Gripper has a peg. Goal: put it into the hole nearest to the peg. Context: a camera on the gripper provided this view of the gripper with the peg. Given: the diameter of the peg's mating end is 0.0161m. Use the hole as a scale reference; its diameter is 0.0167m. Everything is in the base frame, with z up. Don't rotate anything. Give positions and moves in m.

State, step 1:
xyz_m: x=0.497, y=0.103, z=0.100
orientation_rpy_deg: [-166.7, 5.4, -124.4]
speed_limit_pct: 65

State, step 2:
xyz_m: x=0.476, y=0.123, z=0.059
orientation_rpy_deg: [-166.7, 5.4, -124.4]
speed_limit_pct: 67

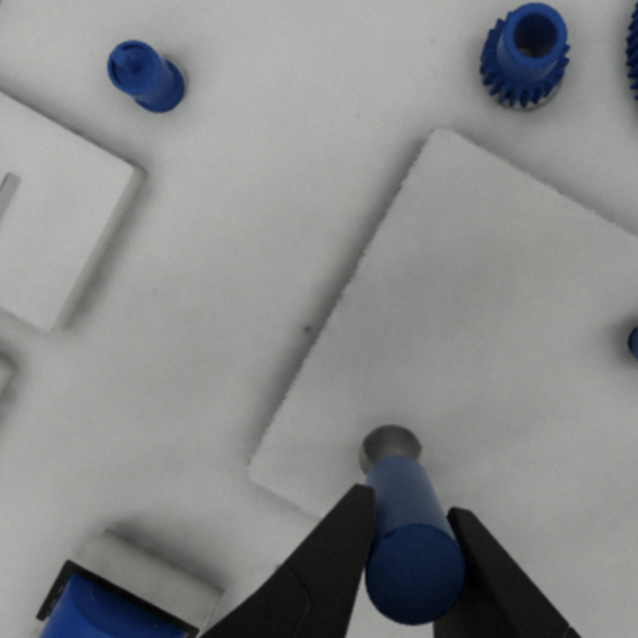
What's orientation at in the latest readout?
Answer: [-166.7, 5.4, -124.4]
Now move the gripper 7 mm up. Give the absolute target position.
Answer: x=0.476, y=0.123, z=0.066
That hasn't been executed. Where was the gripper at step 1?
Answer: x=0.497, y=0.103, z=0.100
